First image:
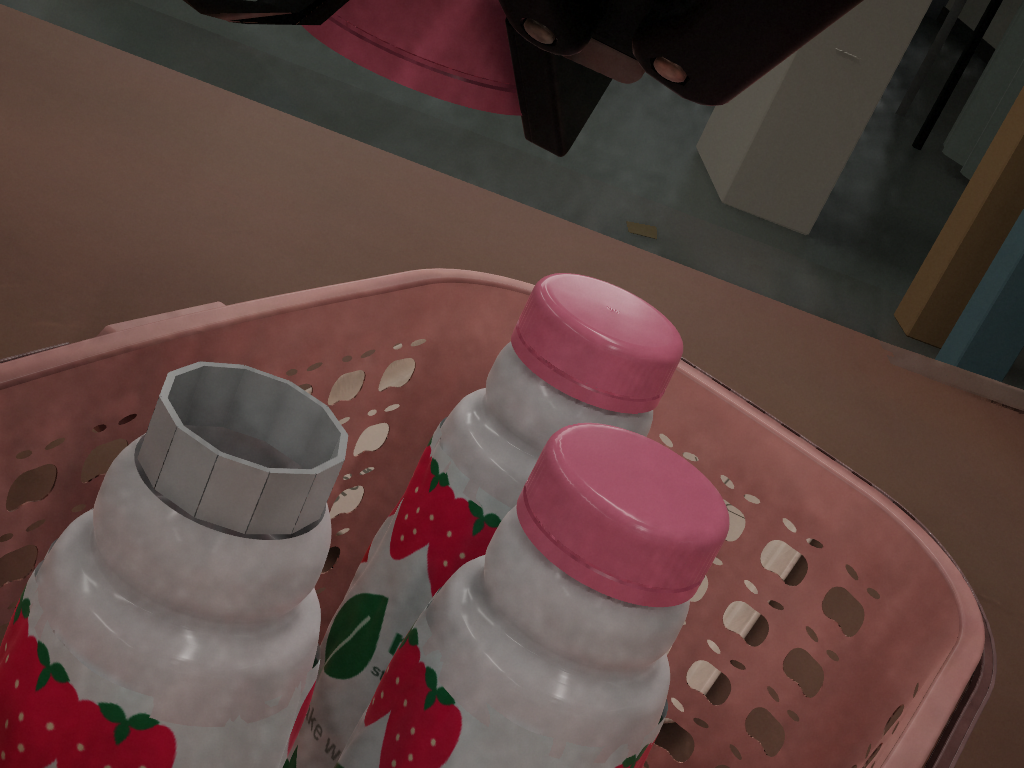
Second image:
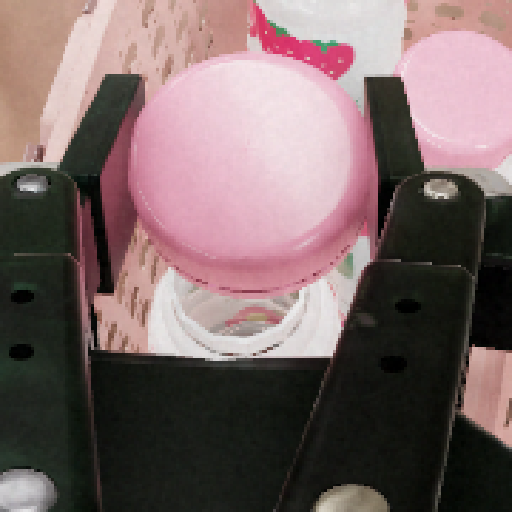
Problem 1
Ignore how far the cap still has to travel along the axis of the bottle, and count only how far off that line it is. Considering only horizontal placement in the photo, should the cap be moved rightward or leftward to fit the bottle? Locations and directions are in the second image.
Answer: It should be moved leftward.
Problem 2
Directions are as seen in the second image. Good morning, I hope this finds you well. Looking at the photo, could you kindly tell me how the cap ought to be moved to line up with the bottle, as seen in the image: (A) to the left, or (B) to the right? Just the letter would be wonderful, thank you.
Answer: A
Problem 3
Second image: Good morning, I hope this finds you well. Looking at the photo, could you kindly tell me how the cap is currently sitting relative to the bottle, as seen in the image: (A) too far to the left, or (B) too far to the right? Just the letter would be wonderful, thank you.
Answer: B
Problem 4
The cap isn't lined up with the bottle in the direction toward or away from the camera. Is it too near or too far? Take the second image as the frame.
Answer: Too near
